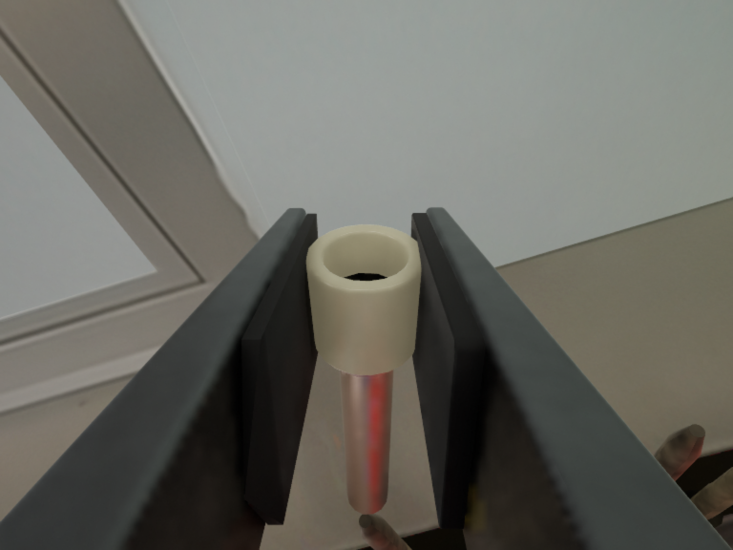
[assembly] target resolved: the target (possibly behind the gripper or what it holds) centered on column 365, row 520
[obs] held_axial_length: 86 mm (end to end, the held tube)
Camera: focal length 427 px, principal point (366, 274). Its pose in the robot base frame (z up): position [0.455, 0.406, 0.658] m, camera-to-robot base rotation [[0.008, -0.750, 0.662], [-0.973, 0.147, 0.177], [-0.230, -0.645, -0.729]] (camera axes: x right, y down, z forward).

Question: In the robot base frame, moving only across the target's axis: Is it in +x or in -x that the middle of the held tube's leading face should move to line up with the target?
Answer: -x
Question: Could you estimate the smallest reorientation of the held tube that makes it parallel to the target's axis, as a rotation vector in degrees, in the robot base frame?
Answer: [-13, -12, 0]
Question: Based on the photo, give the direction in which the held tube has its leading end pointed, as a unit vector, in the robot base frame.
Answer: [-0.21, 0.22, -0.95]
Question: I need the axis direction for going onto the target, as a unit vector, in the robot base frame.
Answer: [0.00, 0.00, -1.00]
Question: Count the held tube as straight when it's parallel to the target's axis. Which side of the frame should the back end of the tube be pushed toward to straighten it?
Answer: Left
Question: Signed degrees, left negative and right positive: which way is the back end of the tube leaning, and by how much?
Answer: +13°
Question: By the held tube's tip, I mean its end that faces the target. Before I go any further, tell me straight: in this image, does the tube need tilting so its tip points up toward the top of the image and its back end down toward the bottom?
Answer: Yes
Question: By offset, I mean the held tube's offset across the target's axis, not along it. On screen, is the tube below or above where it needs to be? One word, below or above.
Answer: above
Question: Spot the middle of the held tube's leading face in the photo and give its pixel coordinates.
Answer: (367, 493)
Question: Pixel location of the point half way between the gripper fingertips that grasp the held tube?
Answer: (366, 273)
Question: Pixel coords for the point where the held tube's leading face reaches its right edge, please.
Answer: (387, 494)
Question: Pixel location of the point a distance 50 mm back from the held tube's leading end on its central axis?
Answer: (366, 385)
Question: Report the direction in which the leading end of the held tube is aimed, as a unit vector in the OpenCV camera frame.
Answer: [0.01, 0.80, 0.60]
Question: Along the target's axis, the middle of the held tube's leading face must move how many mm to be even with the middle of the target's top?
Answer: 7.8 mm
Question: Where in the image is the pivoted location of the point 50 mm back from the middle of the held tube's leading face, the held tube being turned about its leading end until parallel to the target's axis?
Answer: (314, 429)
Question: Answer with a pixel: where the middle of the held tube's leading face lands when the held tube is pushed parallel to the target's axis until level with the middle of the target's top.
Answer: (373, 500)
